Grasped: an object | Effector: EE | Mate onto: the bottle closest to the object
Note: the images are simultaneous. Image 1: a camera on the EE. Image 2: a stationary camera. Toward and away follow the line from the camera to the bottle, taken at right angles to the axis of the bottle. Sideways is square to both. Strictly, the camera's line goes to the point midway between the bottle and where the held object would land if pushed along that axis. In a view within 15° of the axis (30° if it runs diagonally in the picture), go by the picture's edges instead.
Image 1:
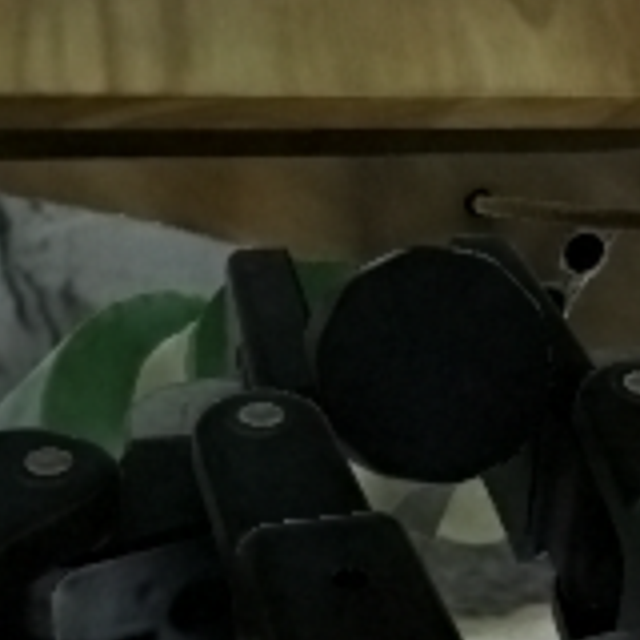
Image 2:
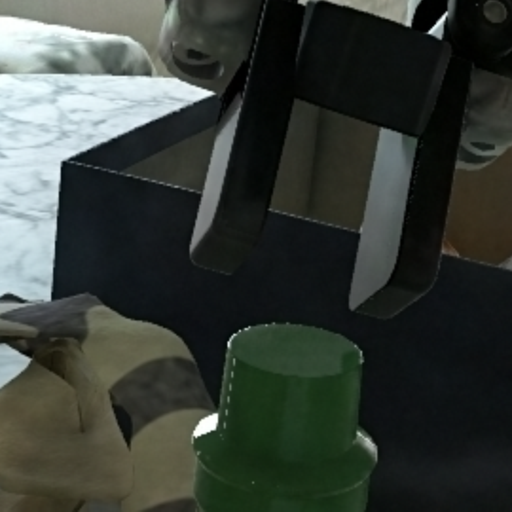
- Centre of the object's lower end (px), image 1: [407, 366]
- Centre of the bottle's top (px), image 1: [335, 338]
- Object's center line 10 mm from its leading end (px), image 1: [426, 367]
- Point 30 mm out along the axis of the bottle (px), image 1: [433, 284]
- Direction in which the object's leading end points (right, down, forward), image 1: [-0.02, 0.16, 0.99]
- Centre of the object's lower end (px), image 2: [350, 115]
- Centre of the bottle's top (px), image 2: [295, 349]
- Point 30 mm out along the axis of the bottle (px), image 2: [317, 154]
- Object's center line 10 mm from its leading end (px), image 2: [371, 52]
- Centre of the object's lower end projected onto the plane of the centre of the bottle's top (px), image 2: [325, 327]
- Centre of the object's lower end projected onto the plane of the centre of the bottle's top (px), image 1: [298, 412]
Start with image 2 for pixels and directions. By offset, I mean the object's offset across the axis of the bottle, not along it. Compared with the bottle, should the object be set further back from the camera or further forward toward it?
Further forward
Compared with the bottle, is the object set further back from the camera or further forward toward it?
Further back
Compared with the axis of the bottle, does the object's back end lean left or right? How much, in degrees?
Right, 12 degrees
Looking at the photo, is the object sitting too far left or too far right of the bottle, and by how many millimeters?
Too far right, 4 mm
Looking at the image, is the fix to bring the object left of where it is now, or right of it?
The fix is to bring it left.
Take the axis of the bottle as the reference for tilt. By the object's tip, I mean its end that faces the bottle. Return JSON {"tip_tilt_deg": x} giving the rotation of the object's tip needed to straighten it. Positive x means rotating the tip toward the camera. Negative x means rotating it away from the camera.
{"tip_tilt_deg": -12}
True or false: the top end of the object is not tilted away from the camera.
False
